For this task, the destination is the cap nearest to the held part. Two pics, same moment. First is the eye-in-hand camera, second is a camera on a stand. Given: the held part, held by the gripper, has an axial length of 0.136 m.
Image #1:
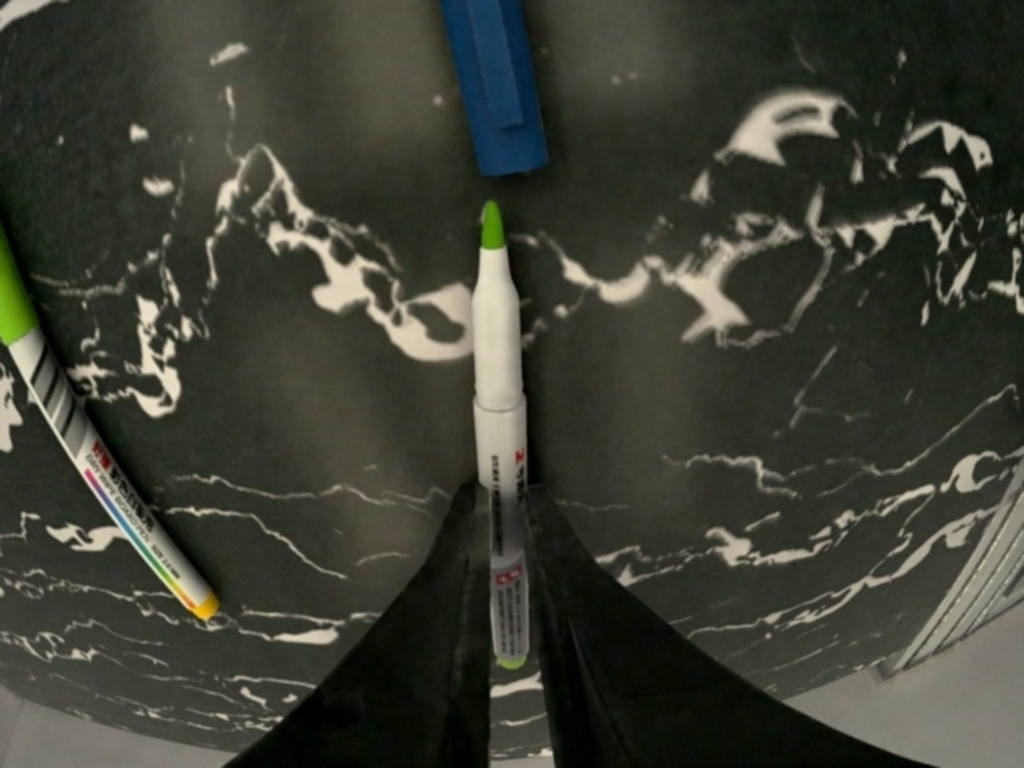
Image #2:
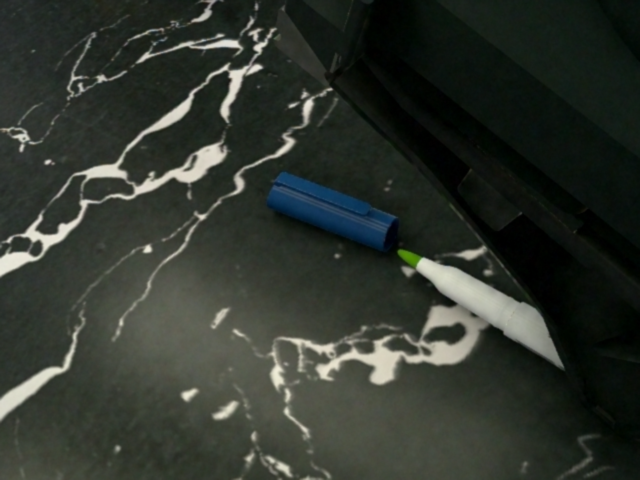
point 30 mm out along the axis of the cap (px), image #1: (546, 334)
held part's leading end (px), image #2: (398, 250)
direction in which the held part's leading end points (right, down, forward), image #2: [-0.76, -0.47, 0.45]
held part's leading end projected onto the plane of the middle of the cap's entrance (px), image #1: (485, 174)
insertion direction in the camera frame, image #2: [-0.86, -0.35, 0.38]
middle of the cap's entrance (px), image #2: (391, 234)
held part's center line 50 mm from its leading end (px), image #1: (502, 451)
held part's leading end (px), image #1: (491, 201)
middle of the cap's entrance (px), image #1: (514, 167)
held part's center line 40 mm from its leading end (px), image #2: (523, 323)
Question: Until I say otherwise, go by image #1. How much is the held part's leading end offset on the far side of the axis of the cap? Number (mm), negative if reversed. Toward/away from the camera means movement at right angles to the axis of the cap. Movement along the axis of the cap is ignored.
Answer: -1
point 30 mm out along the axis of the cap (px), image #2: (489, 272)
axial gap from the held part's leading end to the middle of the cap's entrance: 4 mm
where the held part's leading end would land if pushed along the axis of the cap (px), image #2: (384, 245)
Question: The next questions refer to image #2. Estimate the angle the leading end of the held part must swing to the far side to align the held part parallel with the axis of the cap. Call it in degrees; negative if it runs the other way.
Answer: -5
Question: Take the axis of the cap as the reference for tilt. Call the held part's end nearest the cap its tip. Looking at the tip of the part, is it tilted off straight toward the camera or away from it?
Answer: Away
